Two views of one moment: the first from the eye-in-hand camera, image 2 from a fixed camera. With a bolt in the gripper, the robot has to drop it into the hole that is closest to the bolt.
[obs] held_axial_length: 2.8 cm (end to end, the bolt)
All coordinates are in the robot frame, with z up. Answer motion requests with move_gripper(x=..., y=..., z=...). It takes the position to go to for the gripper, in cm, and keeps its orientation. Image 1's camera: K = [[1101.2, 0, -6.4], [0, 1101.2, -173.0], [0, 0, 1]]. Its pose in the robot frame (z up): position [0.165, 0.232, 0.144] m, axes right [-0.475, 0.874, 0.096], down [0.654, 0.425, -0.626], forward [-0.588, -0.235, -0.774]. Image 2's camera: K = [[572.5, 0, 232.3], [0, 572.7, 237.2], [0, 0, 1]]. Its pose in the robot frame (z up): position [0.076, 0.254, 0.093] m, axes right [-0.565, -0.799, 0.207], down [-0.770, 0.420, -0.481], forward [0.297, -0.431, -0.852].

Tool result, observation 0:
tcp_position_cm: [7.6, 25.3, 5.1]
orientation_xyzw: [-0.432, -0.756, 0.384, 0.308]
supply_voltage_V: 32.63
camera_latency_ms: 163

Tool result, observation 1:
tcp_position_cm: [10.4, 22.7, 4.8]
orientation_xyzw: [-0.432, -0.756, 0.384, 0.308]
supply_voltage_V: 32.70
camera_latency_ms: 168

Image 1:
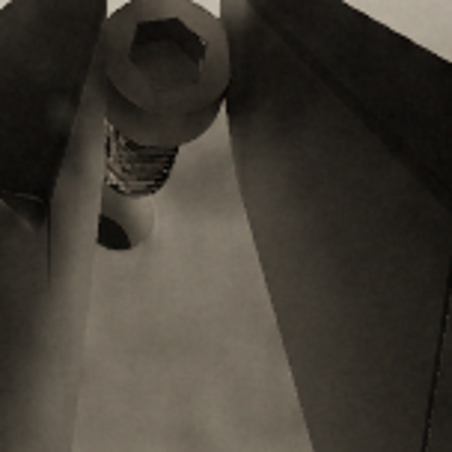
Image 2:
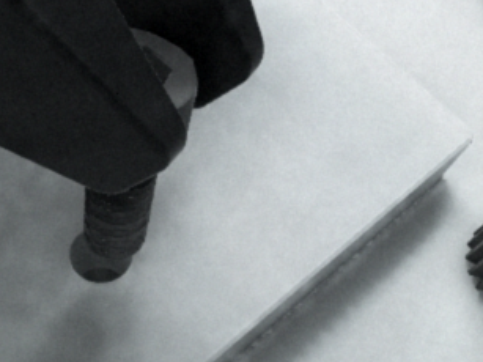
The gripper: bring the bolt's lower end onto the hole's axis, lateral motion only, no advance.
move_gripper(x=10.6, y=22.8, z=4.8)
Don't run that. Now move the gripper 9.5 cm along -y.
move_gripper(x=10.4, y=13.2, z=4.8)
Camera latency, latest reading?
168 ms
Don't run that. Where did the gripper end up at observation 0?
[7.6, 25.3, 5.1]
